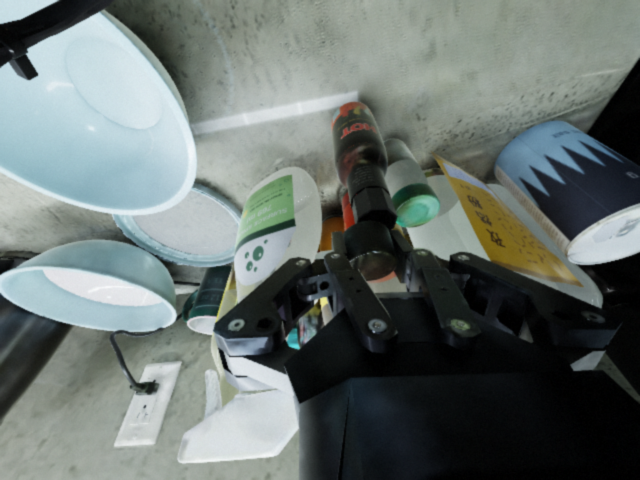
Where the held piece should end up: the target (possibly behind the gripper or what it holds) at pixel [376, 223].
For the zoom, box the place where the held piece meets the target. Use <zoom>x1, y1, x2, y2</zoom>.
<zoom>310, 160, 420, 270</zoom>
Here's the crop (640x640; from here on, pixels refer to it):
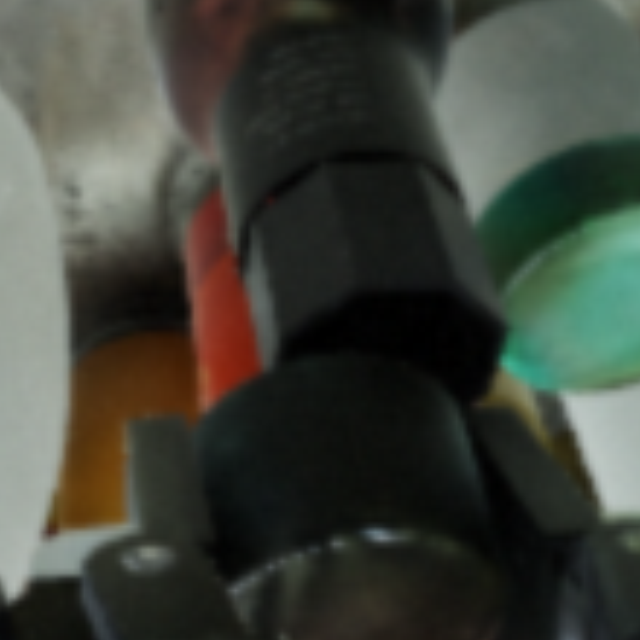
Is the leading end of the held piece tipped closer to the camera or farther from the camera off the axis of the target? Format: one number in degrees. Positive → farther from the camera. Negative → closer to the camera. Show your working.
Leading end at (319, 454)
20 mm back along its center line: (347, 586)
If it were straight, that would be at (347, 588)
The difference has a component of 1.9 px closer to the camera
At about 5.07 px/mm, that's 1.9 / 5.07 = 0.4 mm
Its tail end leans asin(0.4 / 20) = 1° that way, so its leading end points farther from the camera
Answer: 1
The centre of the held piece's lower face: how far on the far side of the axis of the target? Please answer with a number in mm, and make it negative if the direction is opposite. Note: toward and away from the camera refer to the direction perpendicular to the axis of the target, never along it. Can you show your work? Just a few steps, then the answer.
Leading end at (319, 454), target at (385, 367)
Gap along the axis ≈ 4.5 mm
Pushed straight on, it lands at (313, 426)
Its miss has a component of 40.8 px farther from the camera
Scale that way ≈ 5.5 px/mm
Offset = 40.8 / 5.5 = 7.4 mm
Answer: 7.4
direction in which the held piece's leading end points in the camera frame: [-0.03, -0.75, 0.67]
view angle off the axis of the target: 47°
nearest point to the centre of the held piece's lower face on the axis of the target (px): (393, 395)
